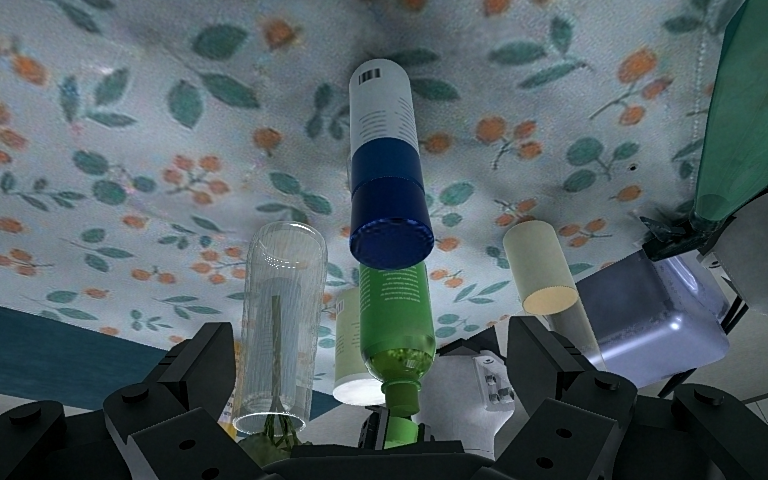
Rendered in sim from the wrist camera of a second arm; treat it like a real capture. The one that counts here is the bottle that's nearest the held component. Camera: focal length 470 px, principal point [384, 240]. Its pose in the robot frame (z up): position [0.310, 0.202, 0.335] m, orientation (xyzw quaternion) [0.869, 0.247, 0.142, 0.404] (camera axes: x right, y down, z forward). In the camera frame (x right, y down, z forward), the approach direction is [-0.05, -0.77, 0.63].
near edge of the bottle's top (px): [402, 405]
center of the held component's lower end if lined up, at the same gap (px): [403, 421]
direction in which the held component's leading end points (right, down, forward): [0.18, -0.73, 0.65]

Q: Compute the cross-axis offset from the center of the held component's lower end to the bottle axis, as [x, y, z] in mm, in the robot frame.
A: [-0.7, 6.2, 0.0]
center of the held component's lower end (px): [399, 424]

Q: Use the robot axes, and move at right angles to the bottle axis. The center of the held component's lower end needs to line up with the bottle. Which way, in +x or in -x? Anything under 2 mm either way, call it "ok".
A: ok
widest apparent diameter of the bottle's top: 34 px
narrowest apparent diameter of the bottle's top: 12 px

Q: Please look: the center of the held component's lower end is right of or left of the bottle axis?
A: left

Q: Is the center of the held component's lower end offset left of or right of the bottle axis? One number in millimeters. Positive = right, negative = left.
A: -3.1
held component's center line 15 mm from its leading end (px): [396, 444]
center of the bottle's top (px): [402, 411]

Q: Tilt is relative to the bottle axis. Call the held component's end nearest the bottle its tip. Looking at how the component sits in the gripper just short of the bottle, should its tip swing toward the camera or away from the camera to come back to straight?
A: Its tip should swing 3° toward the camera.

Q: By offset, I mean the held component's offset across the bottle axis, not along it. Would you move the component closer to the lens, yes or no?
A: Yes

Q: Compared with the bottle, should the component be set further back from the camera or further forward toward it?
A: Further forward

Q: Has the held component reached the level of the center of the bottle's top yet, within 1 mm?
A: no

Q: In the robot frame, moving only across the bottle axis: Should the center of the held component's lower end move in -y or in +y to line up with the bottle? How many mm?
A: +y, 6.2 mm
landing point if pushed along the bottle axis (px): [398, 413]

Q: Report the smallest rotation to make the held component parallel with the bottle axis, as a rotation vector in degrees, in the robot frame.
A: [-5, 12, 0]

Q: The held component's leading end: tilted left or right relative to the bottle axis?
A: right

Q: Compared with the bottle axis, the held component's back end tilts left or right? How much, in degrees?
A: left, 13 degrees
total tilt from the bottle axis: 13 degrees
